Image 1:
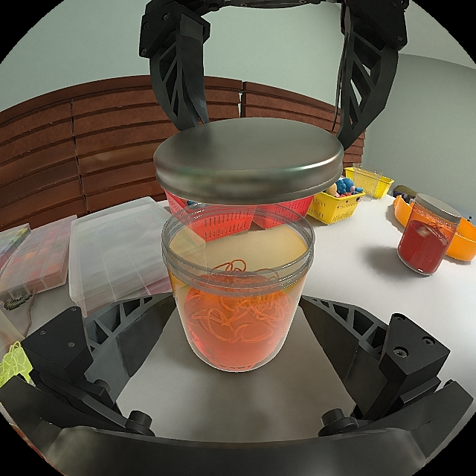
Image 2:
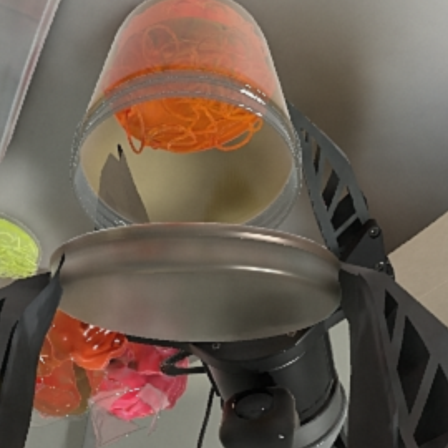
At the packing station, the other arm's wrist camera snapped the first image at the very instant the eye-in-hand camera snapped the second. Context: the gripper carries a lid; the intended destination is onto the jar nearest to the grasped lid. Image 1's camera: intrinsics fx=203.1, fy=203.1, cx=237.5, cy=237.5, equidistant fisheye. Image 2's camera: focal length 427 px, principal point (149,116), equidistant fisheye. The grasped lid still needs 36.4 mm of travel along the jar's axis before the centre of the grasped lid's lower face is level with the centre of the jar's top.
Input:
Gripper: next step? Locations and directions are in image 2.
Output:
Tilt the lid's tail end 14 deg nearer to the camera, pivoting on its leading end. Shift the lid 4.2 mm to the left and 0.8 mm nearer to the camera. Then push it straight on.
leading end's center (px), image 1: (248,154)
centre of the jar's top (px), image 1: (238,222)
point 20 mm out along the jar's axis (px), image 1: (239,186)
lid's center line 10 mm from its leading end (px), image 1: (247,133)
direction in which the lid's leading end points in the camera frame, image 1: [0.07, 0.71, 0.70]
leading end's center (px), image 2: (194,284)
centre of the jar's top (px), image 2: (184,193)
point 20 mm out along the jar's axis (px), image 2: (182,238)
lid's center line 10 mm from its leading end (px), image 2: (193,317)
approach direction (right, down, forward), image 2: [0.09, -0.58, 0.81]
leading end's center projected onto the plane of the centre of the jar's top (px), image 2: (197,194)
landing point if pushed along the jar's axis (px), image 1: (245,225)

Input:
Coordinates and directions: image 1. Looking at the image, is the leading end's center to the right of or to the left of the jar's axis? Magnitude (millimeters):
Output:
right, 3.7 mm

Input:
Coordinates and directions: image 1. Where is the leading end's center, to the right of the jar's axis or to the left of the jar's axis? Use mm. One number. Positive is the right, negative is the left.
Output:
3.7
